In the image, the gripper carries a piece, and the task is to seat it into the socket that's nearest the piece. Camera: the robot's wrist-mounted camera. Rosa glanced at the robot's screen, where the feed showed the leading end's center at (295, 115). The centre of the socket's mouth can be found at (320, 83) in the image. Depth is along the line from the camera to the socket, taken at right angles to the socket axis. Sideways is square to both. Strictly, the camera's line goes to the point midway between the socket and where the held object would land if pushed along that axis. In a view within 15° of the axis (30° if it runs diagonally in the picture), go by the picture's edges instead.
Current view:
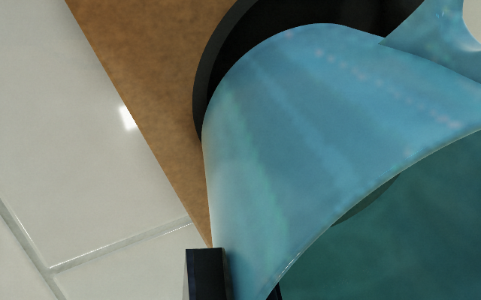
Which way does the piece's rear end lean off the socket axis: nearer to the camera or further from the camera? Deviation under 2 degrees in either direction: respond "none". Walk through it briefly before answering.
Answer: If it were straight, the piece would be seen about 43° from end-on
It's seen about 43° from end-on
Its rear end leans 43 - 43 = 0°
Final answer: none
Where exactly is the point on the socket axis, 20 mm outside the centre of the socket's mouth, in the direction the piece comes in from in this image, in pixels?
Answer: (354, 118)
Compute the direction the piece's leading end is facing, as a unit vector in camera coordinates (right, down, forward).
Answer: [-0.35, -0.58, 0.74]
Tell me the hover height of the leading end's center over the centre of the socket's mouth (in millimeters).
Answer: 3.2 mm
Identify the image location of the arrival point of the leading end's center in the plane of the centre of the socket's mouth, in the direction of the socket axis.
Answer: (291, 110)
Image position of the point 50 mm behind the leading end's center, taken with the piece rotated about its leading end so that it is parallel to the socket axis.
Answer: (388, 229)
